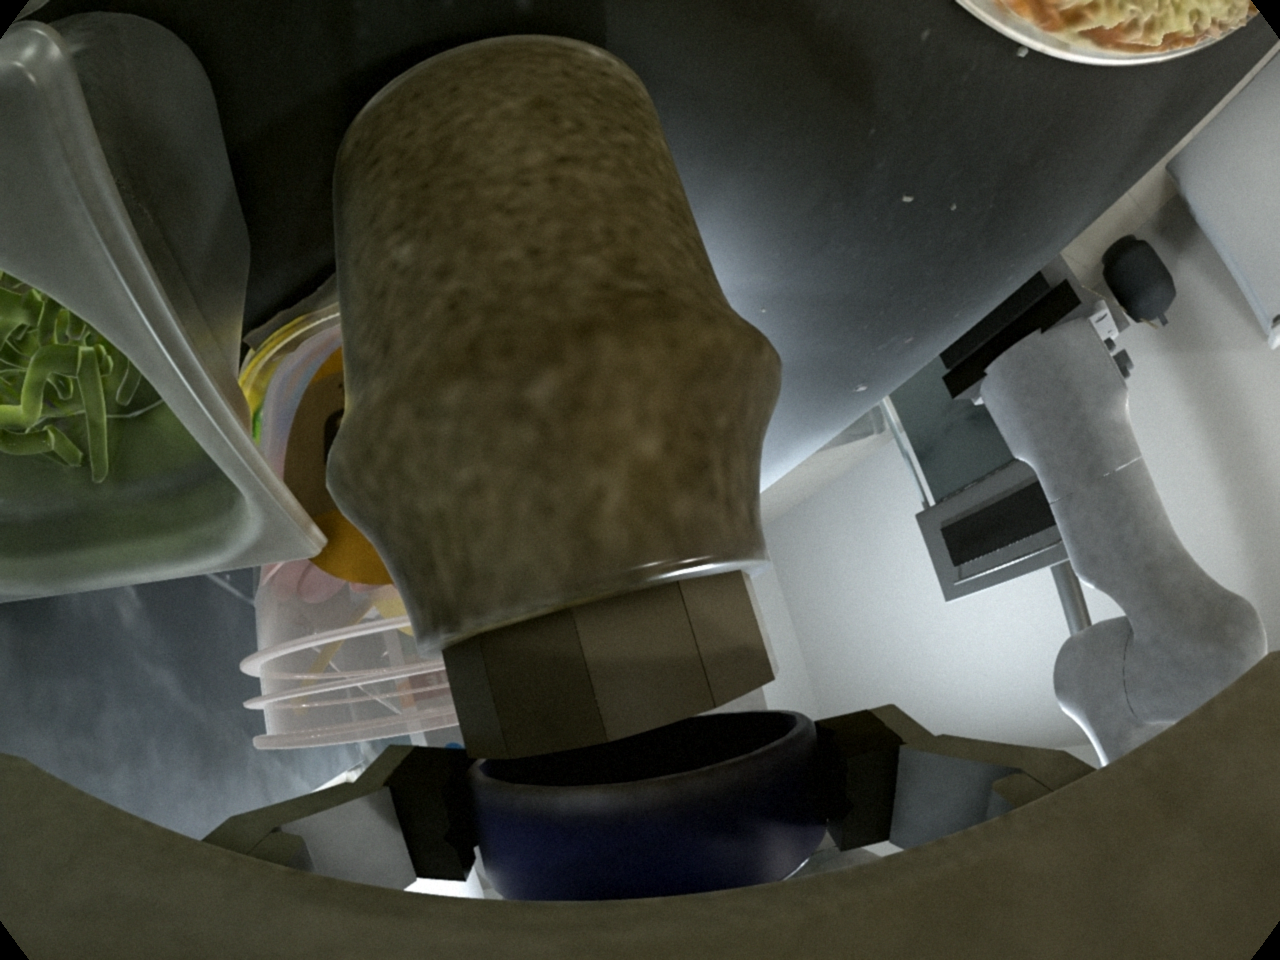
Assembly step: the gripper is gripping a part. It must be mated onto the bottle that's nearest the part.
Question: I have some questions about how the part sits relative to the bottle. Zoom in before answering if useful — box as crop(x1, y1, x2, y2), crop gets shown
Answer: crop(210, 300, 870, 960)
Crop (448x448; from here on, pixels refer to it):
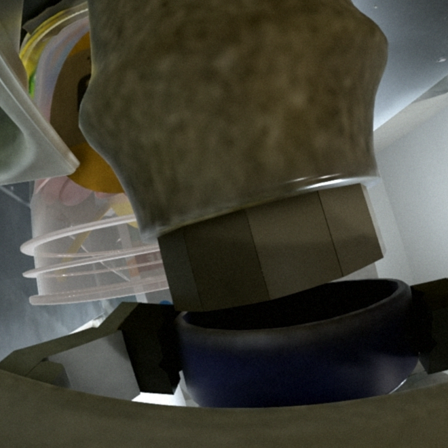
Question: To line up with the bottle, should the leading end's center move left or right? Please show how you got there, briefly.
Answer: Leading end at (290, 301), bottle at (282, 282)
Gap along the axis ≈ 5.7 mm
Pushed straight on, it lands at (284, 279)
Its miss has a component of 2.8 px right
Scale that way ≈ 4.21 px/mm
Offset = 2.8 / 4.21 = 0.7 mm
Final answer: left
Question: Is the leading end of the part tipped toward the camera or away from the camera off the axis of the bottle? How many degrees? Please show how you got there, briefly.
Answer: Leading end at (290, 301)
20 mm back along its center line: (303, 375)
If it were straight, that would be at (313, 373)
The difference has a component of 0.4 px away from the camera
At about 1.33 px/mm, that's 0.4 / 1.33 = 0.3 mm
Its back end leans asin(0.3 / 20) = 1° that way, so its leading end points toward the camera
Final answer: 1 degree toward
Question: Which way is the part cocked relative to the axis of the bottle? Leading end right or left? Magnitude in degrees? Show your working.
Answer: Leading end at (290, 301)
20 mm back along its center line: (303, 375)
If it were straight, that would be at (313, 373)
The difference has a component of 9.7 px left
At about 4.07 px/mm, that's 9.7 / 4.07 = 2.4 mm
Its back end leans asin(2.4 / 20) = 7° that way, so its leading end points right
Final answer: 7 degrees right
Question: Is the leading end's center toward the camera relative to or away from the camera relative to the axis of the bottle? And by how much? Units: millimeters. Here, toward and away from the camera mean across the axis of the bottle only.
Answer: Can't tell exactly from this view: probably between 2.0 mm toward and 8.0 mm away. I'd look again from closer, or from another side.
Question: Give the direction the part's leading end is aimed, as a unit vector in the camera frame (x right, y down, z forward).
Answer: [-0.15, -0.94, 0.31]
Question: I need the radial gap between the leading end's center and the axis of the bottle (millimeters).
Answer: 3.5
